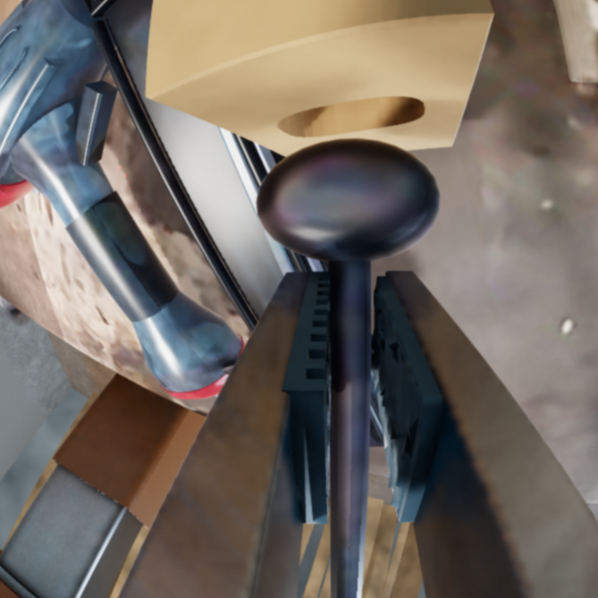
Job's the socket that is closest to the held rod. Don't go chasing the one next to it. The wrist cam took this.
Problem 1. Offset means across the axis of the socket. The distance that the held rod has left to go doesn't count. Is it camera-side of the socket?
Yes.
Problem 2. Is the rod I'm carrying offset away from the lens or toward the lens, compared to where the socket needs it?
It's offset toward the lens.
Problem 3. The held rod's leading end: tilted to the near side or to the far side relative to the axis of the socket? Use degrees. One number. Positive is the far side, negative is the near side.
9
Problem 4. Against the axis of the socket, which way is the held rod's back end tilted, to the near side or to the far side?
near side
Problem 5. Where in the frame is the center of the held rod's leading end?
(345, 148)
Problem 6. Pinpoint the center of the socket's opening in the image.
(351, 118)
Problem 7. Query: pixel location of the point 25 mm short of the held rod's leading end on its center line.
(347, 258)
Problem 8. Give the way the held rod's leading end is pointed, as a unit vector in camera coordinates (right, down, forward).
[-0.01, -1.00, 0.02]
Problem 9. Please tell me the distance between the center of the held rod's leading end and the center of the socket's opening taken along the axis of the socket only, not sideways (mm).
13 mm
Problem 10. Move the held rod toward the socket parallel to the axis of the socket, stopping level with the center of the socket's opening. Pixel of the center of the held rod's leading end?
(339, 97)
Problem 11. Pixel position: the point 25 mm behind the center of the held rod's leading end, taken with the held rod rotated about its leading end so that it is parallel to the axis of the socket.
(357, 258)
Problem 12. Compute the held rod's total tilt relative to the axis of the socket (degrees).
10 degrees
